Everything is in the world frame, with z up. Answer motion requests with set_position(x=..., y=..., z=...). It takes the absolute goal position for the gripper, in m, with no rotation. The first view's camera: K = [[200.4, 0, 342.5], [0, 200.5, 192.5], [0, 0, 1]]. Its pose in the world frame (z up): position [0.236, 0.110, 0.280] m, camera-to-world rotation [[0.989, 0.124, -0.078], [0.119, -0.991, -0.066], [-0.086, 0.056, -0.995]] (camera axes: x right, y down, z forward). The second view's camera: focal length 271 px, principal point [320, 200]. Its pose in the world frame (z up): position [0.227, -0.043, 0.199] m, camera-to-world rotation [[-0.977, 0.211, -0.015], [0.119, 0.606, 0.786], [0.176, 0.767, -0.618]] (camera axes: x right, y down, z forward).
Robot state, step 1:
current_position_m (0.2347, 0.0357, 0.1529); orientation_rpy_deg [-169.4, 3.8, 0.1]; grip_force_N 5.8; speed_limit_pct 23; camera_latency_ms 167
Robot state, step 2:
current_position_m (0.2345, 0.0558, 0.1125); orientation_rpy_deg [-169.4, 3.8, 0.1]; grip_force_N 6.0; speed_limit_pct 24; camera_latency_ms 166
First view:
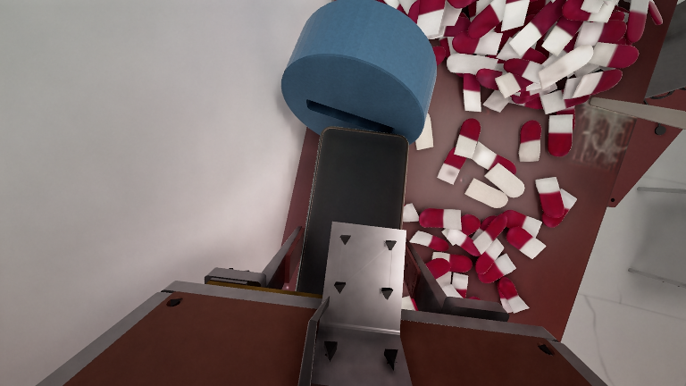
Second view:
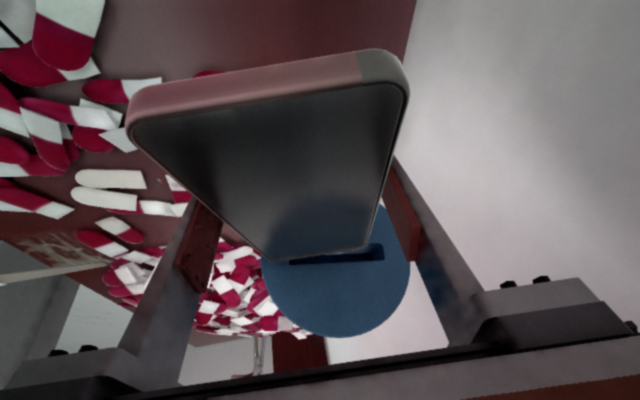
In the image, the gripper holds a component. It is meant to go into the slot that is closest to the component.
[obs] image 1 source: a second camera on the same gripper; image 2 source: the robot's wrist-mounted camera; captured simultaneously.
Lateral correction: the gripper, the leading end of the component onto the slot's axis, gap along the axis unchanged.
set_position(x=0.2184, y=0.0599, z=0.1173)
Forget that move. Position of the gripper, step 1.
(0.2347, 0.0357, 0.1529)
